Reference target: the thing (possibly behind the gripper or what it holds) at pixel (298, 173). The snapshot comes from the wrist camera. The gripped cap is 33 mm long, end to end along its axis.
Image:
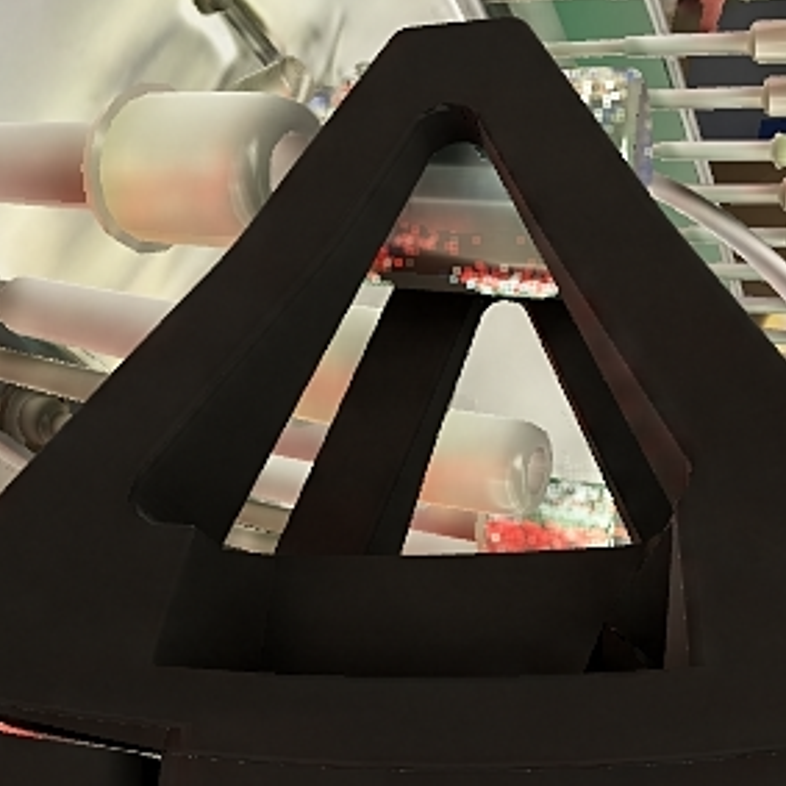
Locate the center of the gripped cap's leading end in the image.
[361, 173]
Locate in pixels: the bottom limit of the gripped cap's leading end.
[356, 283]
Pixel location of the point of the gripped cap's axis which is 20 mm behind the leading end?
[531, 181]
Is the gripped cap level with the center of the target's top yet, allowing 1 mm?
no
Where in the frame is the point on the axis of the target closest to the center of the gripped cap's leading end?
[385, 177]
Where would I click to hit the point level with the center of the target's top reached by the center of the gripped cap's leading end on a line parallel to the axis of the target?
[271, 168]
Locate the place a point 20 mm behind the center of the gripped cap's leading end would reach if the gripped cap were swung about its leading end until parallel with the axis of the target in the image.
[518, 180]
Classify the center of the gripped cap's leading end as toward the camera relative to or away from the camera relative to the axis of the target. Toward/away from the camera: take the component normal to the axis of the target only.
toward
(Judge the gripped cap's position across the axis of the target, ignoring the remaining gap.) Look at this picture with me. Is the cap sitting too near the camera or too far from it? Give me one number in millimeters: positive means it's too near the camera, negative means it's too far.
+5.5 mm
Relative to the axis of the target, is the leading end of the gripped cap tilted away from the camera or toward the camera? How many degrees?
13.4° toward
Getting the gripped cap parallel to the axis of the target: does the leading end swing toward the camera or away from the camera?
away
